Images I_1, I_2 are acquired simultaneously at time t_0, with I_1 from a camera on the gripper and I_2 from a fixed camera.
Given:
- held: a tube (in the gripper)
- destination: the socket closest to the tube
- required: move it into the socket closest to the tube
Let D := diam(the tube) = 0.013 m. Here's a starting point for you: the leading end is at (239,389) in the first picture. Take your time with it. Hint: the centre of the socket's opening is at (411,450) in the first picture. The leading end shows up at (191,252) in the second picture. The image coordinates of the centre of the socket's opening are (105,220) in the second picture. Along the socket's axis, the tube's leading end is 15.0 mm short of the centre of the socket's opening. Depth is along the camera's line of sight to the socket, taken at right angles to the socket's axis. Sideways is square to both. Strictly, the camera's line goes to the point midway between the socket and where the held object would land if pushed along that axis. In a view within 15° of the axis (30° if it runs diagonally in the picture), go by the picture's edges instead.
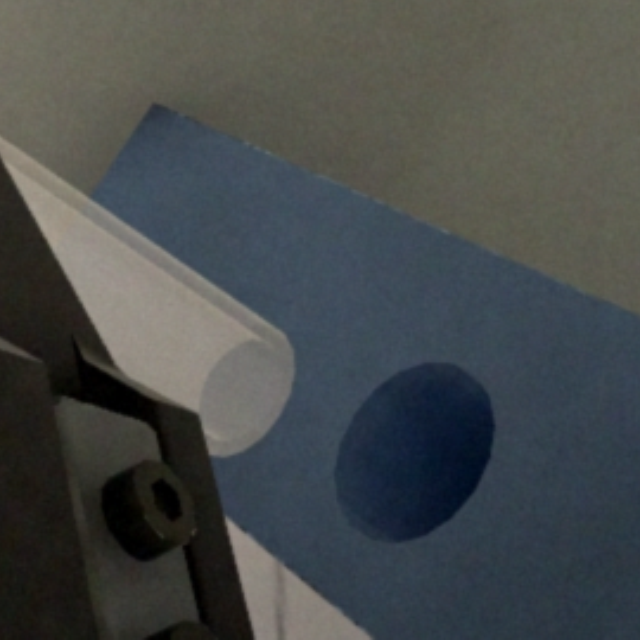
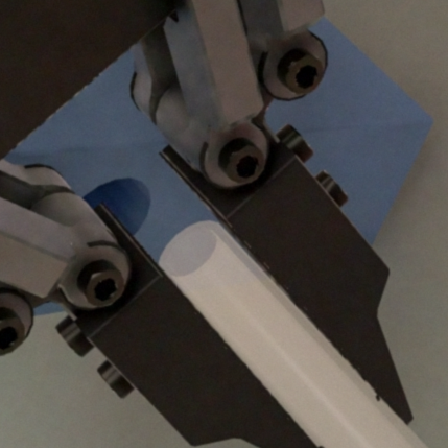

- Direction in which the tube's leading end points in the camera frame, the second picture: [-0.60, -0.59, 0.54]
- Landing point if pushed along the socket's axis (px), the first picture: (348,465)
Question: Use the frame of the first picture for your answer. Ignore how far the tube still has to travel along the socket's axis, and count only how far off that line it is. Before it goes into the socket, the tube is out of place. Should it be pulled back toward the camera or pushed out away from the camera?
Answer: Pulled back
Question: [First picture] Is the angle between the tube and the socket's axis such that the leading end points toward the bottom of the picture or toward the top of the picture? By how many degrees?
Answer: 1° up
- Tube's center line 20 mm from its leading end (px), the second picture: (262,330)
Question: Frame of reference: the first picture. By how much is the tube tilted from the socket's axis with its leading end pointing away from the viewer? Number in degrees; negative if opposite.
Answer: 0
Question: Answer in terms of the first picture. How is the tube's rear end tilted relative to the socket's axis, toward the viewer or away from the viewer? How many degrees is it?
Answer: 0°
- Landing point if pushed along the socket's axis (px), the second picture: (141,196)
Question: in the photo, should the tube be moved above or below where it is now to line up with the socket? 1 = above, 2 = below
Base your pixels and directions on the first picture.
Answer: 1
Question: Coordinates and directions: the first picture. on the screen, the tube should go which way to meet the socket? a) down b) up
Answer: b
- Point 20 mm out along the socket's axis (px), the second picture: (171,297)
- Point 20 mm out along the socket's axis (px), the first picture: (263,343)
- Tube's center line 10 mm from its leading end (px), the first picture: (162,338)
